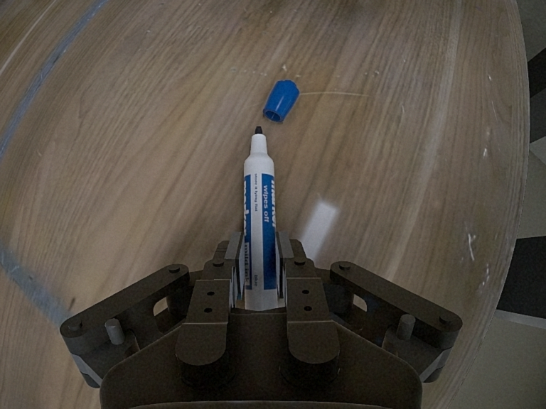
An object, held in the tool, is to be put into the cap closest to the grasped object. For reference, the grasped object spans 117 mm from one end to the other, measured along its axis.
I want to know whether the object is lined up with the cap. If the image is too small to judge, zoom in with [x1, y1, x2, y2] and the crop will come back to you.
[200, 70, 300, 170]
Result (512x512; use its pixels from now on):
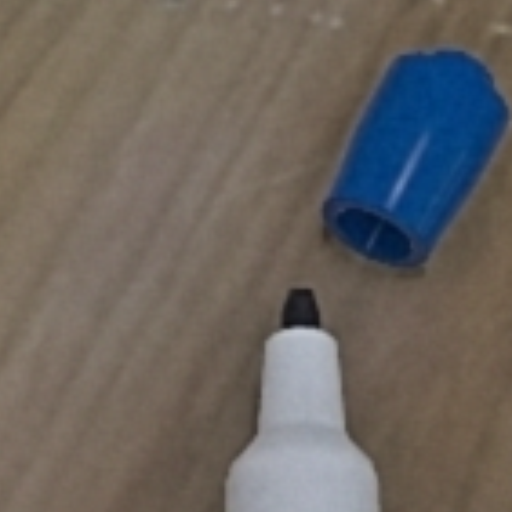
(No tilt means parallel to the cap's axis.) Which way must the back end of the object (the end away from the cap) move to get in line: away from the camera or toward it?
Away from the camera
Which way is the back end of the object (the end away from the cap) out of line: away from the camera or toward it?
Toward it
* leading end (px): [296, 284]
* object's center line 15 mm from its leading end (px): [296, 391]
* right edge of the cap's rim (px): [410, 254]
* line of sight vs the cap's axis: 65°
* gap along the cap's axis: 11 mm
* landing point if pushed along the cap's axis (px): [332, 217]
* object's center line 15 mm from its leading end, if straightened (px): [243, 384]
